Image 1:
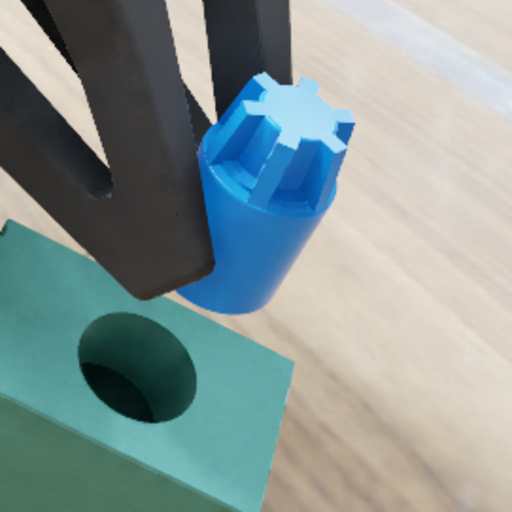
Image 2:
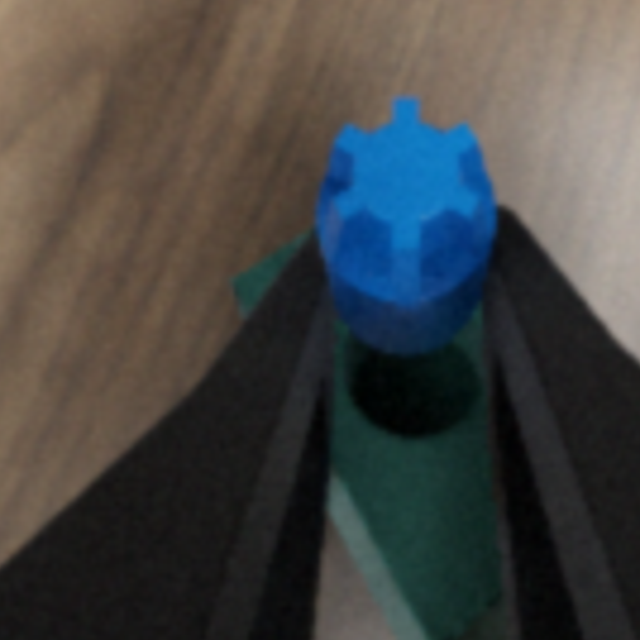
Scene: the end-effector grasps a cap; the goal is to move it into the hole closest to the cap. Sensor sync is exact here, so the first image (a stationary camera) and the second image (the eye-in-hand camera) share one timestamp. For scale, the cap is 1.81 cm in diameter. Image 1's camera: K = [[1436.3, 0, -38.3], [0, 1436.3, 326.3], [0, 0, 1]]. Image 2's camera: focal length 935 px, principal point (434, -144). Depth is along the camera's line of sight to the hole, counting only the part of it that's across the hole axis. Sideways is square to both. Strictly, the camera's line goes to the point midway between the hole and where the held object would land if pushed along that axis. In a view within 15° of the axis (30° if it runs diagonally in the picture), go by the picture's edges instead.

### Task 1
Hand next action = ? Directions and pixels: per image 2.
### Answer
Swing the cap's back end 7° away from the viewer, pivoting on its leading end. Shift the cap 0.06 cm to the right. Then slide it straight in.
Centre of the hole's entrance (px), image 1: (138, 366)
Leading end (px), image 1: (214, 266)
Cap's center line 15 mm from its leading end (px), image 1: (256, 189)
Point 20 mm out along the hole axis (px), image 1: (197, 292)
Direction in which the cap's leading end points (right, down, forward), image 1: [-0.23, 0.63, 0.74]
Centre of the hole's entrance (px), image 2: (415, 356)
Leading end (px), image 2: (407, 272)
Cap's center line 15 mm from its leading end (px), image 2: (406, 224)
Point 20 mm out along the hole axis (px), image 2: (413, 288)
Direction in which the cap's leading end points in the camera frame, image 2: [-0.02, 0.67, 0.74]
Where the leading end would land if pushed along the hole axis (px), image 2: (410, 361)
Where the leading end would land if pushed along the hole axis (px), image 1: (138, 362)

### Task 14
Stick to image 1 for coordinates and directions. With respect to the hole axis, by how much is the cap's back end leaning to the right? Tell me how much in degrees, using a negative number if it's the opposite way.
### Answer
-7

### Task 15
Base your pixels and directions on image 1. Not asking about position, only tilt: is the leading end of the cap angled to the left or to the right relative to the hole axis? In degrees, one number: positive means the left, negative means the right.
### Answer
-7
